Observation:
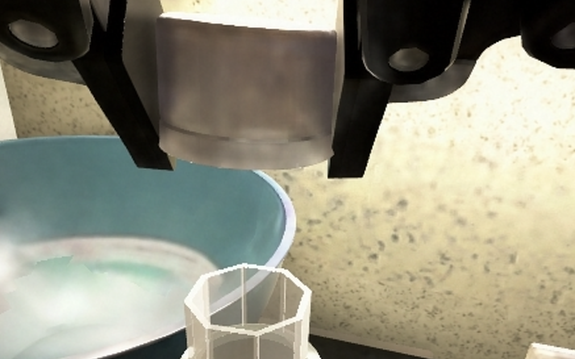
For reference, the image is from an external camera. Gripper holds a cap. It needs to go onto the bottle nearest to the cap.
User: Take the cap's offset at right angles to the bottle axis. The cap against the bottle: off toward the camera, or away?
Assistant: away
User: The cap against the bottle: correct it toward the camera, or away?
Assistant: toward the camera
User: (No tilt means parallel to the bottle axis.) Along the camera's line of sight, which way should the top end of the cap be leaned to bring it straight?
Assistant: Toward the camera
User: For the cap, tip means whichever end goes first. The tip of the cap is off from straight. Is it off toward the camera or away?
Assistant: toward
